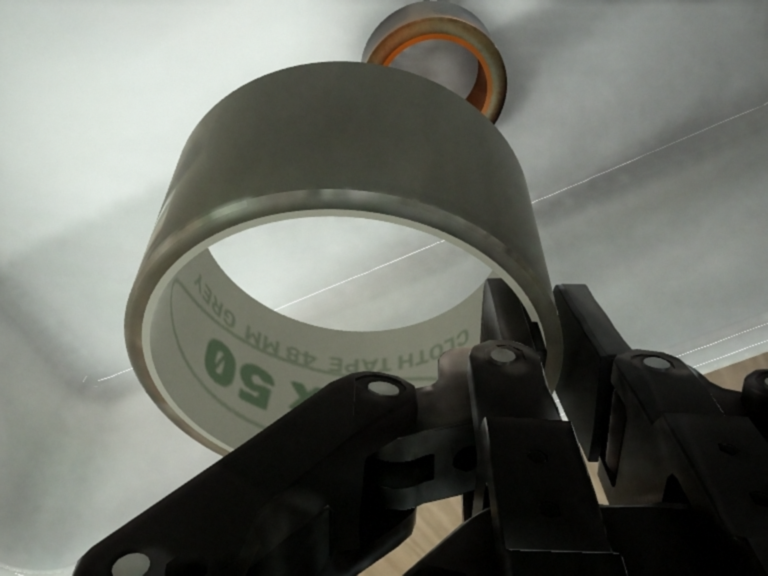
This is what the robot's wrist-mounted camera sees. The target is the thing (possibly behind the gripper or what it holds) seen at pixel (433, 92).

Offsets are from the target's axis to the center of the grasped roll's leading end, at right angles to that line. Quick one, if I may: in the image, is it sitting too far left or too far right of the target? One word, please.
left
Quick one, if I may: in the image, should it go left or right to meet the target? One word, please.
right
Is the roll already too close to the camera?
No
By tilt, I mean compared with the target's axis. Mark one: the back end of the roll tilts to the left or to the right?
left
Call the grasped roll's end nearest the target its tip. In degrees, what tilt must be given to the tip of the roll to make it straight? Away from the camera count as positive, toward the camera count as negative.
+9°
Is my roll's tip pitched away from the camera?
No.
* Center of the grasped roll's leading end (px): (353, 223)
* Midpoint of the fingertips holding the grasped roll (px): (531, 322)
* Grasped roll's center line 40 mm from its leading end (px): (347, 340)
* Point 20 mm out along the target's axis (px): (437, 114)
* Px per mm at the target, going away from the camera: 3.0
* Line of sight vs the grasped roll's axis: 37°
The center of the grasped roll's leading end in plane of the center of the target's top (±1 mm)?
No
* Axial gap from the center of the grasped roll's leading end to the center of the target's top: 75 mm
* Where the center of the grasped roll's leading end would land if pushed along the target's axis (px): (357, 115)
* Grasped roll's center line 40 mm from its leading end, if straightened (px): (350, 316)
